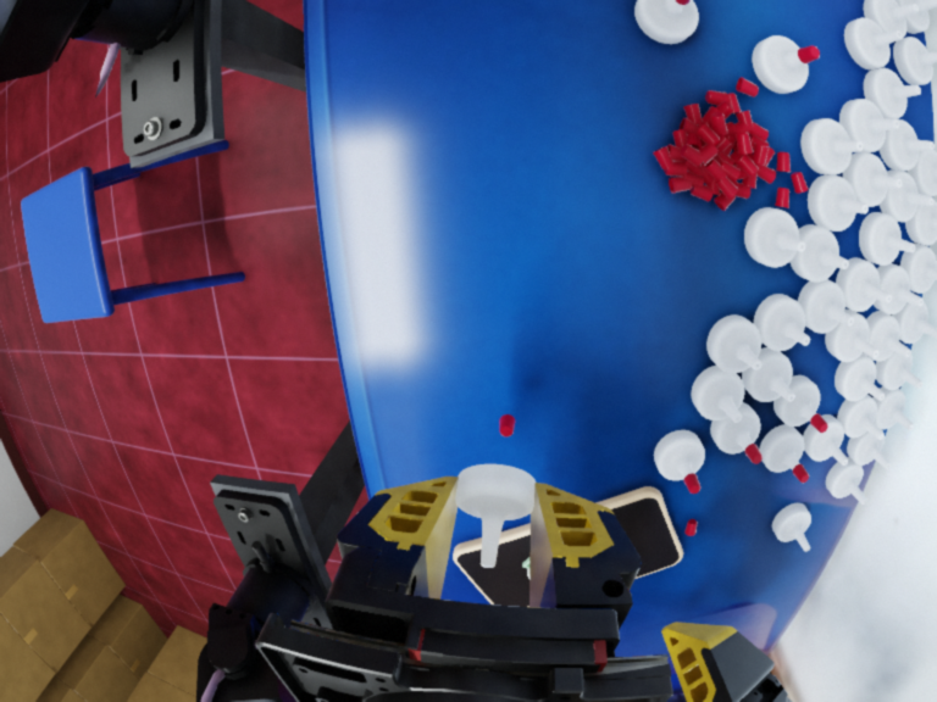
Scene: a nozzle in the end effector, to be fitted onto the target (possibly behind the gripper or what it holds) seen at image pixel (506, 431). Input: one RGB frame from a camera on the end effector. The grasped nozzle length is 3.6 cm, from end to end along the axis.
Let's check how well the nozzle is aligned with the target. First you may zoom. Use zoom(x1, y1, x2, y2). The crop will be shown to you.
zoom(370, 380, 580, 590)
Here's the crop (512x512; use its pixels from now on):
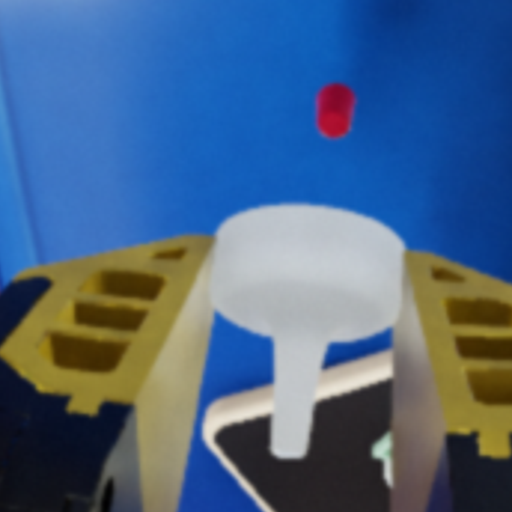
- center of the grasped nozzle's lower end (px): [310, 248]
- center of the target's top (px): [333, 126]
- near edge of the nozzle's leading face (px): [314, 204]
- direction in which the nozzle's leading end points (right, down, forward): [0.12, -0.74, 0.66]
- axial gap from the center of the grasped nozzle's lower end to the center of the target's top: 46.7 mm
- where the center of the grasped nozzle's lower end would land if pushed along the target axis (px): [325, 107]
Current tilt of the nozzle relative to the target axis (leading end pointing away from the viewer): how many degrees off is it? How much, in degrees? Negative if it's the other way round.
-26
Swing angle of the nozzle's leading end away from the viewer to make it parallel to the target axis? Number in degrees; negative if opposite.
26
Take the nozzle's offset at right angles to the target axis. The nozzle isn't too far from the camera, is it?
No, it isn't.
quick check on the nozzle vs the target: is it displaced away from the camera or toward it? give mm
toward the camera, 4.3 mm
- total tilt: 26°
